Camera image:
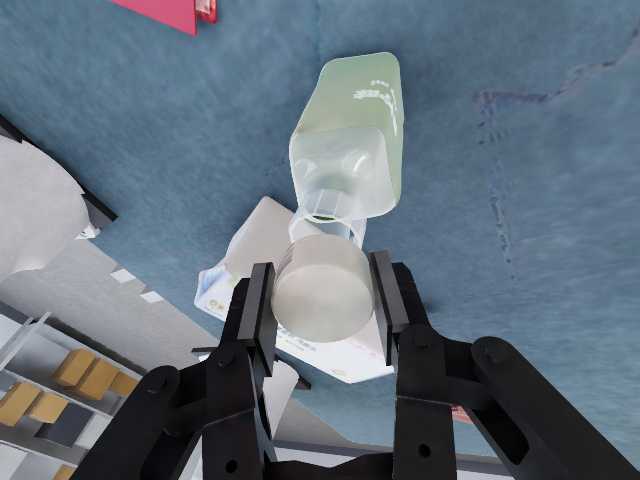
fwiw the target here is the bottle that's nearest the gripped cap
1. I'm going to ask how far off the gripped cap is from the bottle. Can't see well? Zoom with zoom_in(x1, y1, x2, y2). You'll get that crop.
zoom_in(240, 180, 420, 360)
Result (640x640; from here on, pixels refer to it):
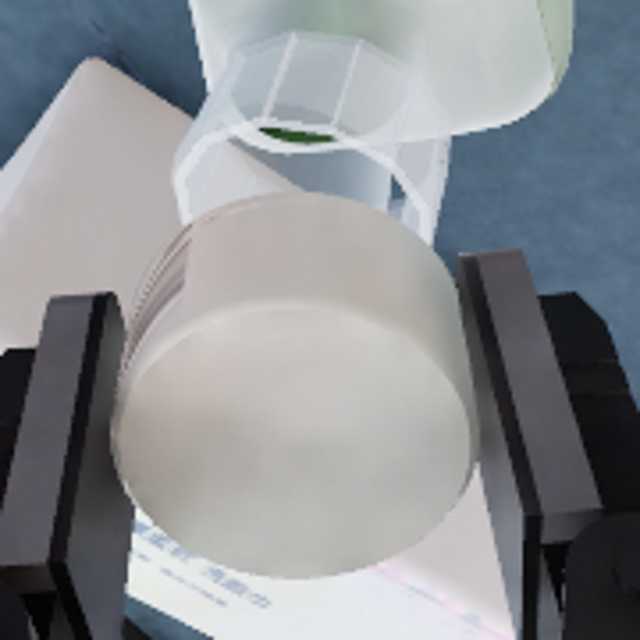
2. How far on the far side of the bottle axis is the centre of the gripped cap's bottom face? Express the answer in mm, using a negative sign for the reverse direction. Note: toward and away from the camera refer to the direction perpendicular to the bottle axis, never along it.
1.4
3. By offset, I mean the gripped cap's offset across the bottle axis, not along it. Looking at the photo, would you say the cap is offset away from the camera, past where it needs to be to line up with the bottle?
Yes
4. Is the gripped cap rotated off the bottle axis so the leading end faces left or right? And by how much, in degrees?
Left, 9°
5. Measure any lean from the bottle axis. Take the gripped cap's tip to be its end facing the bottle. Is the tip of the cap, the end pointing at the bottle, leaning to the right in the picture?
No
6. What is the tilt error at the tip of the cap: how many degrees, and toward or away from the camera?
19° away from the camera
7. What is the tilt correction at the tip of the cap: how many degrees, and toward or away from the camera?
19° toward the camera
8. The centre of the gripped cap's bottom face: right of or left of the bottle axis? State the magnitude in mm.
Right, 3.7 mm
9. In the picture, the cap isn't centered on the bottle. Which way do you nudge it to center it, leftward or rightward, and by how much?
Leftward, 3.7 mm
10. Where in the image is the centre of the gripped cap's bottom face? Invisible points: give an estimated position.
(296, 337)
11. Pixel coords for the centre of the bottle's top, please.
(300, 217)
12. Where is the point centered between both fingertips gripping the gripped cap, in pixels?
(293, 365)
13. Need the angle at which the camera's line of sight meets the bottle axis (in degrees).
49°
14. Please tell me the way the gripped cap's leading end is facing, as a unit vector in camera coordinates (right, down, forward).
[0.02, -0.50, 0.87]
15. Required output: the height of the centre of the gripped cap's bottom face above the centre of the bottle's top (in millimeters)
16.6 mm
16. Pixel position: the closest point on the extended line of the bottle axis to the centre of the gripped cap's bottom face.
(268, 321)
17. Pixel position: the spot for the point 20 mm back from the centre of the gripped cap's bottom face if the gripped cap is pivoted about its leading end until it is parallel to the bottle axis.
(252, 486)
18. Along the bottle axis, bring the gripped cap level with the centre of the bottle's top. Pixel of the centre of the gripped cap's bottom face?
(326, 233)
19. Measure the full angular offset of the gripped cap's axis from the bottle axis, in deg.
21°
